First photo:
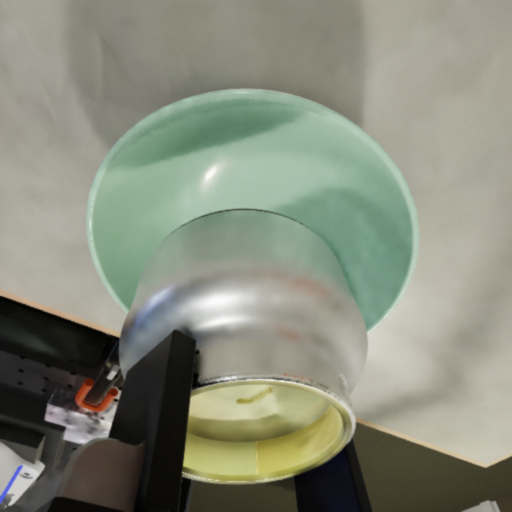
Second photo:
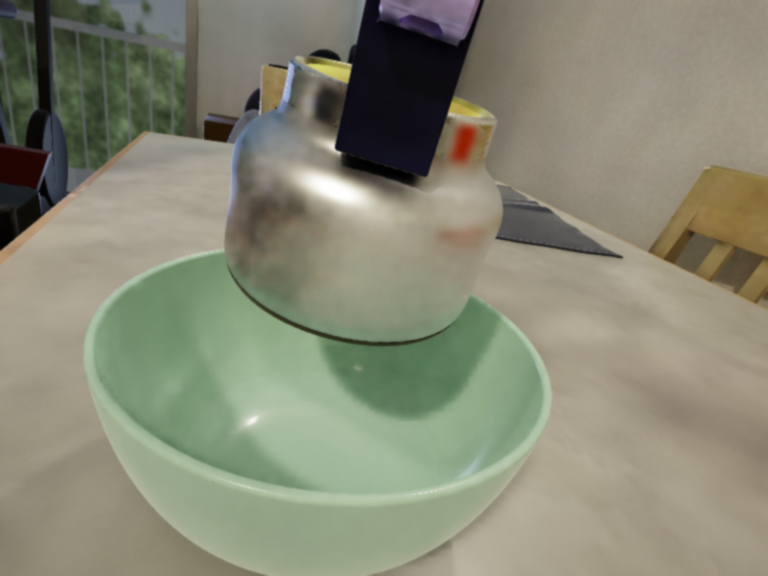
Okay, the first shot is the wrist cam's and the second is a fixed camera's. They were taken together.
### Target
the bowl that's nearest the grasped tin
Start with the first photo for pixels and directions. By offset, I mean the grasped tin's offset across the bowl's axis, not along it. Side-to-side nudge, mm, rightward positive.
0.8 mm
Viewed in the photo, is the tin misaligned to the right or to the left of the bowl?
Left
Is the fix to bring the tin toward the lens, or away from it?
Away from the lens, 1.7 mm.
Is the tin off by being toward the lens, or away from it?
Toward the lens, 1.7 mm.
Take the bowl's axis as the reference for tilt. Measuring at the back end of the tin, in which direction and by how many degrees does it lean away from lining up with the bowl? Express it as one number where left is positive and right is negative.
-8°
